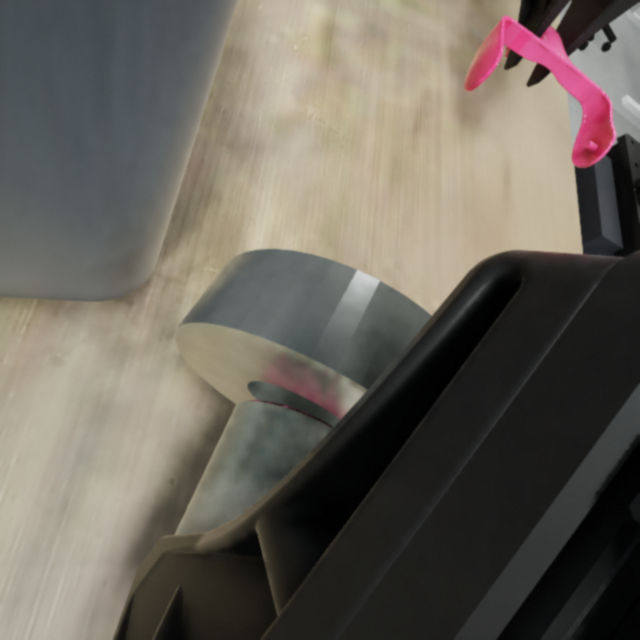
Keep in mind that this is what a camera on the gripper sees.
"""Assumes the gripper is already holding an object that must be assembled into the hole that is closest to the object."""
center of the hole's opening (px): x=301, y=414
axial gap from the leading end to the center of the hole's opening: 5.1 mm
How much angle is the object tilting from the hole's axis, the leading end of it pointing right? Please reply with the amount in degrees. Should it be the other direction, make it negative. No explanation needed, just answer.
-7
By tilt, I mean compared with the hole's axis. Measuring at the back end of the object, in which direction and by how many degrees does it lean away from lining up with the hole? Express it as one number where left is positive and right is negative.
-7°
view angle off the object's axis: 75°
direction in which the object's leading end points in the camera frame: [0.31, -0.79, 0.52]
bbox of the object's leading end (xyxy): [236, 397, 353, 452]
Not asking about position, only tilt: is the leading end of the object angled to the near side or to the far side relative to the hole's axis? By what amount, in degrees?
far side, 4°
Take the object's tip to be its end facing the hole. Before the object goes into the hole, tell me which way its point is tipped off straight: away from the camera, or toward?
Away
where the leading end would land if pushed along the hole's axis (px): x=300, y=414
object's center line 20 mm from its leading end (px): x=272, y=486
